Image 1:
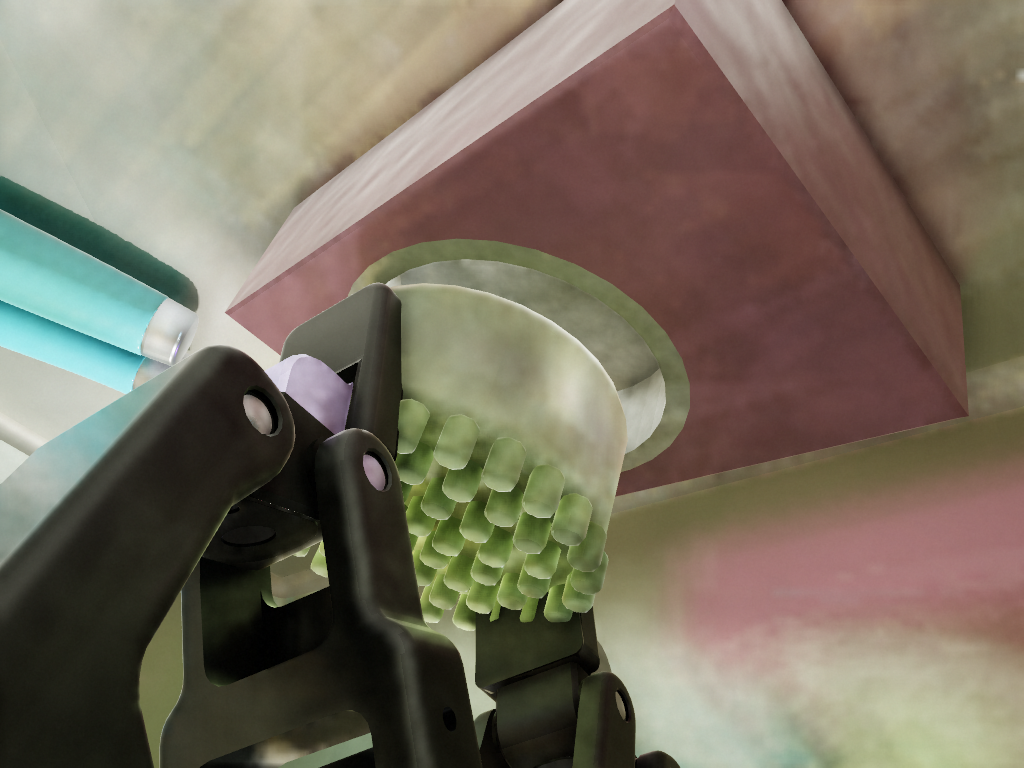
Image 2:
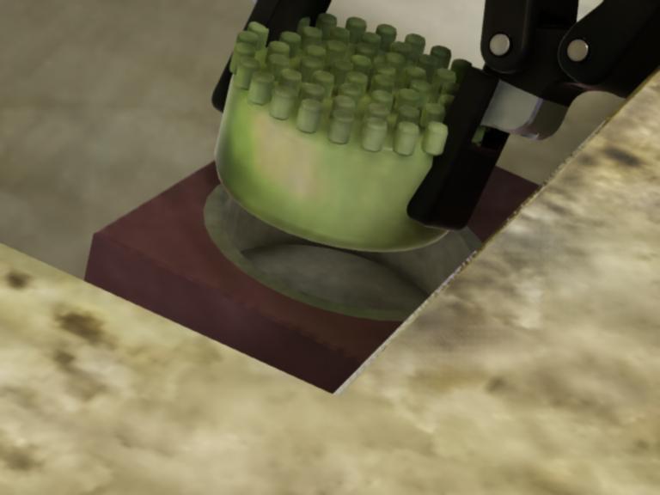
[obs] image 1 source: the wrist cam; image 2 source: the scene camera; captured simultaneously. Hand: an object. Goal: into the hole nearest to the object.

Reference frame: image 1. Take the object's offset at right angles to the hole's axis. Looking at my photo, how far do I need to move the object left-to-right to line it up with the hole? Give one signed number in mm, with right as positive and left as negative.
+6 mm

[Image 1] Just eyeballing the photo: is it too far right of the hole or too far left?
It's too far left.

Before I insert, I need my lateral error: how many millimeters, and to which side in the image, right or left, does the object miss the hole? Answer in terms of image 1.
6 mm, left

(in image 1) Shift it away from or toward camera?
Away

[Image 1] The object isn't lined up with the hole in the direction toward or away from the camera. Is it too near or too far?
Too near

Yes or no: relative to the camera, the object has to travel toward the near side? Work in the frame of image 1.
No

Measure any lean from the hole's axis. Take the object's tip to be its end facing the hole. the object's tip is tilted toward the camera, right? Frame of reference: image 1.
no

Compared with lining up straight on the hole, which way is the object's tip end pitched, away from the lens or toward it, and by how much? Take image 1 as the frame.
Away from the lens, 1.5°

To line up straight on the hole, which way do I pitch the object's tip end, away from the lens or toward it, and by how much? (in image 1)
Toward the lens, 1.5°
